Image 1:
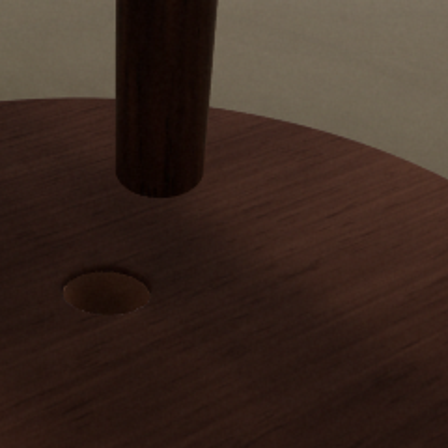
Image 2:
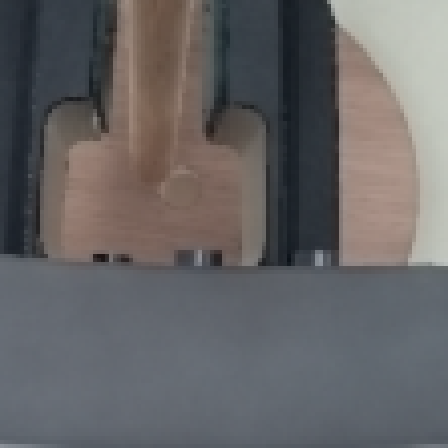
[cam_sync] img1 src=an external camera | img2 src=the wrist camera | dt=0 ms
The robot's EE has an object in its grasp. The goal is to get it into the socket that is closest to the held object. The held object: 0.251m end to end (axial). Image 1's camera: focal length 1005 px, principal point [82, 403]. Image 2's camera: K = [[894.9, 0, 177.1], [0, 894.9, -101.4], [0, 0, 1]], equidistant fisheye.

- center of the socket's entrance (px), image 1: [106, 288]
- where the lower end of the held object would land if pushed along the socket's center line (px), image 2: [160, 177]
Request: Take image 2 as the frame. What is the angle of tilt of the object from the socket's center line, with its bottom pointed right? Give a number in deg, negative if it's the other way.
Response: -8.6
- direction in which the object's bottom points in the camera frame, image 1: [0.02, 0.67, 0.75]
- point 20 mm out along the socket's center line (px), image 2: [172, 173]
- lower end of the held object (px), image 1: [159, 173]
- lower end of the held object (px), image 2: [152, 165]
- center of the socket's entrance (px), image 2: [179, 186]
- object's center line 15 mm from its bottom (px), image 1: [163, 73]
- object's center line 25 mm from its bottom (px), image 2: [153, 138]
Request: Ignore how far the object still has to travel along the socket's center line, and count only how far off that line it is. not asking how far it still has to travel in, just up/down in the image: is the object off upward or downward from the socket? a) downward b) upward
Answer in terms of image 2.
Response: b
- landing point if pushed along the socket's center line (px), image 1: [151, 281]
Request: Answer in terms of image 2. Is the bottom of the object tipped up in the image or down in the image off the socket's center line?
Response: down
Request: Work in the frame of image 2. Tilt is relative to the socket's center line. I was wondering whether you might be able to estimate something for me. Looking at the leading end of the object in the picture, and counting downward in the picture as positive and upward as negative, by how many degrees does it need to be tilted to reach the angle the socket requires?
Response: -4.7°
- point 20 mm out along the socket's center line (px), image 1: [112, 159]
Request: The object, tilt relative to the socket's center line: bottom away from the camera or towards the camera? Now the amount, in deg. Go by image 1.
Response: 9.7° away
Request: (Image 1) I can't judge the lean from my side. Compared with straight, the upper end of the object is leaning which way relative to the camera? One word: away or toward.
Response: toward
